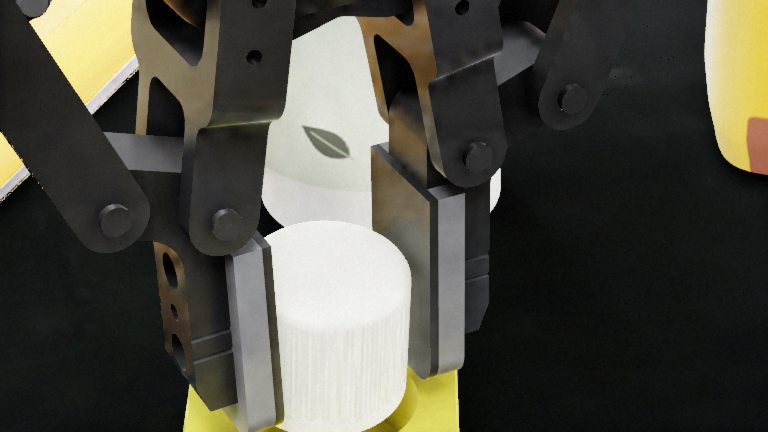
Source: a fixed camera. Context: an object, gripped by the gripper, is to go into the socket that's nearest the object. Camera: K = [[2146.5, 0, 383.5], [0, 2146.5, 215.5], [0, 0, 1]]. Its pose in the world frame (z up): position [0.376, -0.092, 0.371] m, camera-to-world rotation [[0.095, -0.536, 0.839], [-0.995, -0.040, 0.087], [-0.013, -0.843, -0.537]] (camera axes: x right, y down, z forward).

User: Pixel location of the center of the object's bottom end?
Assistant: (323, 380)
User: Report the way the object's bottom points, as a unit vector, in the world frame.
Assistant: [0.10, 0.06, -0.99]
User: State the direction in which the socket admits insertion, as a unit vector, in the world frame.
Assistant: [0.00, 0.00, -1.00]
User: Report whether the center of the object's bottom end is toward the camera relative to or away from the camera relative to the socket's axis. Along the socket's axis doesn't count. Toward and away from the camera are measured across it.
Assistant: Away
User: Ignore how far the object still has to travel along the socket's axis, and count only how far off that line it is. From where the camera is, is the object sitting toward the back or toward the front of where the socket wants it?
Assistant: back
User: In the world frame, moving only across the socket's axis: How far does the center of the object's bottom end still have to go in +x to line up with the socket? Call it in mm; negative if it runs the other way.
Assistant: -2
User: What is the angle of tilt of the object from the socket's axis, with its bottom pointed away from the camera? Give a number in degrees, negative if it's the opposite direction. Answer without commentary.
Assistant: 6
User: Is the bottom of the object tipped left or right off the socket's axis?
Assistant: Left
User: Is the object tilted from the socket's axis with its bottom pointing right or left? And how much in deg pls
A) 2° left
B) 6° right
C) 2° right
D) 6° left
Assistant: A
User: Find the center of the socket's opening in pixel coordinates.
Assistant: (329, 397)
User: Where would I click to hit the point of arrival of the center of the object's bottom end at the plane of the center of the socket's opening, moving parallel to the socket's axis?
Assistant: (324, 391)
